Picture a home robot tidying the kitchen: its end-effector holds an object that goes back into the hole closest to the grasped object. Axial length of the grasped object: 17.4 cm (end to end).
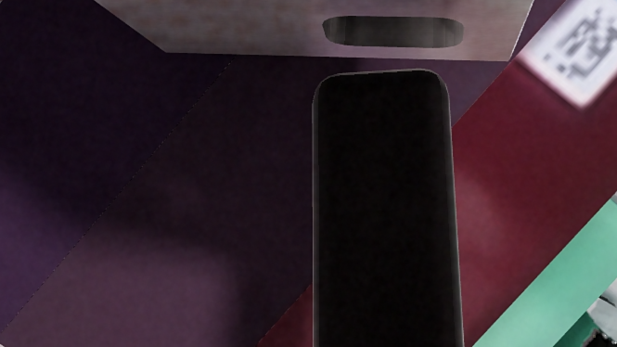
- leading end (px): (379, 80)
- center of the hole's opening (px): (392, 32)
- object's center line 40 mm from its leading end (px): (387, 318)
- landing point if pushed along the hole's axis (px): (381, 39)
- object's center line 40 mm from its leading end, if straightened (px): (368, 317)

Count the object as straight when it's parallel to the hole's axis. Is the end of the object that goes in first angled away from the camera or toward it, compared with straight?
away

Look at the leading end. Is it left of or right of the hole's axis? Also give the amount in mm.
left, 2 mm

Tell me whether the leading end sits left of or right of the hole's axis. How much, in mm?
left, 2 mm

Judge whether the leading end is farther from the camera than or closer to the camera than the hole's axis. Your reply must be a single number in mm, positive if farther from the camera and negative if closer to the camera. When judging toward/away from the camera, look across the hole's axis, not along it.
4

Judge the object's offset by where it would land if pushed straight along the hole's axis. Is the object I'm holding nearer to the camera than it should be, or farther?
It's farther than it should be.

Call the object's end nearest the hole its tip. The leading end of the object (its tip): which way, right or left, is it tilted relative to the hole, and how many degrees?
Left, 4°
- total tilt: 10°
